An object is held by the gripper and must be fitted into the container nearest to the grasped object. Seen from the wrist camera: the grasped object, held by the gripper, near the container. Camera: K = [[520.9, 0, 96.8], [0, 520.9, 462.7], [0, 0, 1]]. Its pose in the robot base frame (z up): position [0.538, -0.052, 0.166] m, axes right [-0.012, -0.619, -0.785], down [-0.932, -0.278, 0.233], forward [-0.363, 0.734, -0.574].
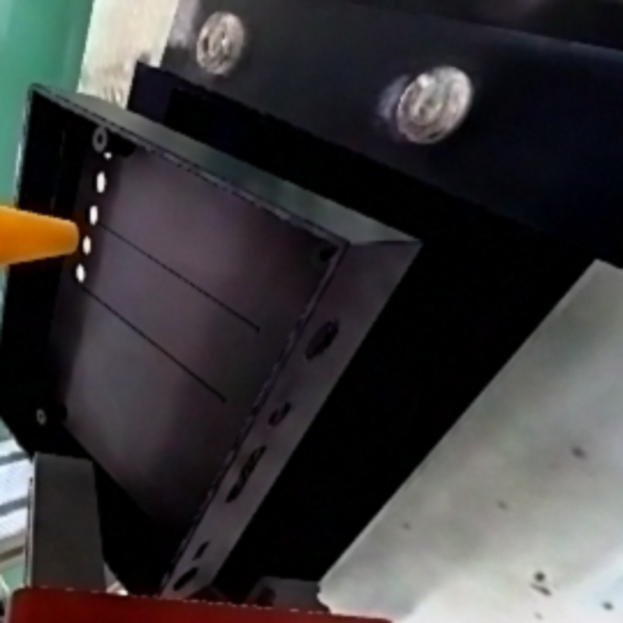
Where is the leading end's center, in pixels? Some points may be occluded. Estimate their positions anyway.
[154, 347]

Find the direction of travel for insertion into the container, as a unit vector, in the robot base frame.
[0.00, 0.00, -1.00]

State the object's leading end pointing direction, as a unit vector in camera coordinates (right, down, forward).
[0.78, -0.24, 0.58]

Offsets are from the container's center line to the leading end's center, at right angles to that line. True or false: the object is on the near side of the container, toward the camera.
False

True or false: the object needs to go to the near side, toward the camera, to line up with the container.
True

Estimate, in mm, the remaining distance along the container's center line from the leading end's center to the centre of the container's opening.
25.8 mm

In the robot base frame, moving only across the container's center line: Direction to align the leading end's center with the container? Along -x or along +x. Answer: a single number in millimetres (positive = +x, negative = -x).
2.6

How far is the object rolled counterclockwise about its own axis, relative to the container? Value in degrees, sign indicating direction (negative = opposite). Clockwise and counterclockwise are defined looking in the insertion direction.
0

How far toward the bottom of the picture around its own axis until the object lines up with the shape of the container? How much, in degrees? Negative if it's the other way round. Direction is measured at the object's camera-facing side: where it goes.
0

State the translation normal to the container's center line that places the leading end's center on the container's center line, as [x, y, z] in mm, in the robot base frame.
[2.6, -6.2, 0.0]

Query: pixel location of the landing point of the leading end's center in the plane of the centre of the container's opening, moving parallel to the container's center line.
[210, 339]

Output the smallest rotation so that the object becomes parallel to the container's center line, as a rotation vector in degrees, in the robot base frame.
[-1, 0, 0]

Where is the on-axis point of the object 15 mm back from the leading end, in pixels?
[117, 353]
